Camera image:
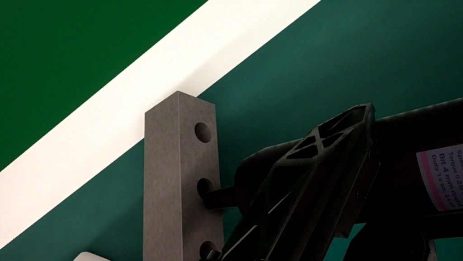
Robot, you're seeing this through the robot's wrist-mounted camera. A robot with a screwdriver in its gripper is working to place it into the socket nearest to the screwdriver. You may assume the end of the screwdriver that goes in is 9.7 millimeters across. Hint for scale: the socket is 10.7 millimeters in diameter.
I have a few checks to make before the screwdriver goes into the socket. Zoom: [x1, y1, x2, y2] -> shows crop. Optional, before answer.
[190, 161, 290, 261]
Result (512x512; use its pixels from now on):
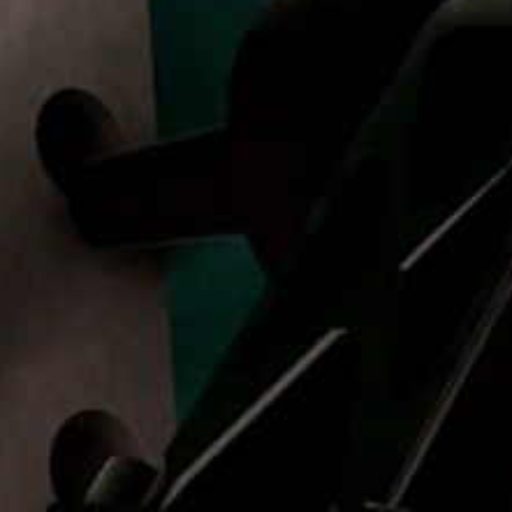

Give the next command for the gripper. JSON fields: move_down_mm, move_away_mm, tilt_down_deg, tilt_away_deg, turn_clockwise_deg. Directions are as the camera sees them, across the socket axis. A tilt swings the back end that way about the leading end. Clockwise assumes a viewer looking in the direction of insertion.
{"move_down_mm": -5.4, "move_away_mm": 1.9, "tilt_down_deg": -8, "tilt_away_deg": -3, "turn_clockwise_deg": 0}

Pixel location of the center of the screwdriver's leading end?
[99, 204]

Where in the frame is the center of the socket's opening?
[82, 145]

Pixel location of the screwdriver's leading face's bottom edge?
[111, 249]

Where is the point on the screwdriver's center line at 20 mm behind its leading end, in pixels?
[276, 172]

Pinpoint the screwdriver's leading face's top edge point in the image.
[87, 159]

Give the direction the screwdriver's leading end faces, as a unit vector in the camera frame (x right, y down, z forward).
[-0.77, 0.23, 0.60]

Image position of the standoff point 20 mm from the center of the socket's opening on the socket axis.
[236, 81]

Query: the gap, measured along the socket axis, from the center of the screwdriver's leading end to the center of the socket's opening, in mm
1.4 mm

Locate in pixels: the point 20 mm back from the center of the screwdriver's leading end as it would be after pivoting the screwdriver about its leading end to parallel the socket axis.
[257, 143]

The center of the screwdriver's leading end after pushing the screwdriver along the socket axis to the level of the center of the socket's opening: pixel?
[89, 208]
